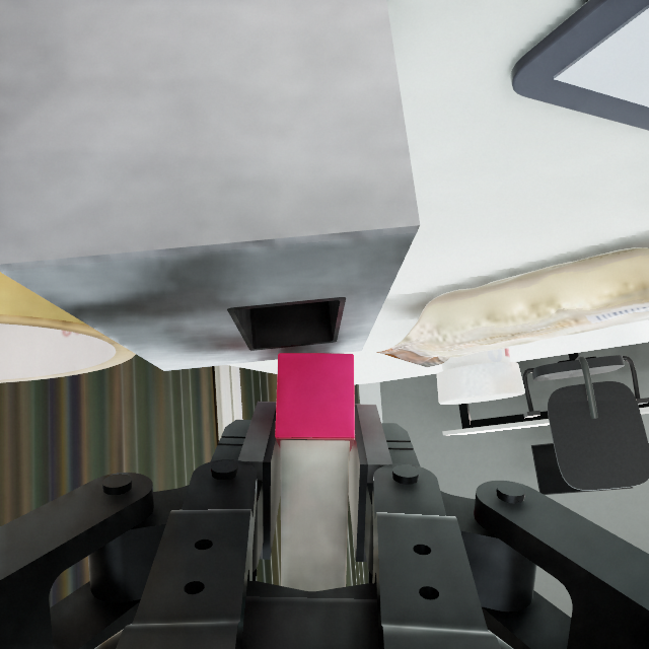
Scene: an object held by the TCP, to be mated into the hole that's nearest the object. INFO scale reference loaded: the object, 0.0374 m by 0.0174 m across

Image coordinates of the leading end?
(316,373)

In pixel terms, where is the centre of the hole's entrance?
(290,328)

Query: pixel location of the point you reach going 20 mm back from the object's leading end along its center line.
(315,452)

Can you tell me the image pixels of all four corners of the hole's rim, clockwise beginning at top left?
(233,310), (340,299), (332,341), (253,349)

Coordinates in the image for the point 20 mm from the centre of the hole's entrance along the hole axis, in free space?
(299,420)

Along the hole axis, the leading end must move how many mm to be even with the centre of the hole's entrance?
7 mm

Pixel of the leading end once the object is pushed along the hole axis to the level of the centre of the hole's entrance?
(314,347)

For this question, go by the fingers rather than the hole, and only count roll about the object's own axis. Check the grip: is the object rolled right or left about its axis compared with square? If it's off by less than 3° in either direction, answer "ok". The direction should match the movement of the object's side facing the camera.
ok

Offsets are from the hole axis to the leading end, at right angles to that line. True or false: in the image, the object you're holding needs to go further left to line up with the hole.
True

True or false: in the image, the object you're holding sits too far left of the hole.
False

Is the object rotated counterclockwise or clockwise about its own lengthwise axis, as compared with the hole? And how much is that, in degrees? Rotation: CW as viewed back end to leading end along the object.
counterclockwise, 1°

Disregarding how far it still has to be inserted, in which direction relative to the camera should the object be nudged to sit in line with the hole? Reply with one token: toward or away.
toward

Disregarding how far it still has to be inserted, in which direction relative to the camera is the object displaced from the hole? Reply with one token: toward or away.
away

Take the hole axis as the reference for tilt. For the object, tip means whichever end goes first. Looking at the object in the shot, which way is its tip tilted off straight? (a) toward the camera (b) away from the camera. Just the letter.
b
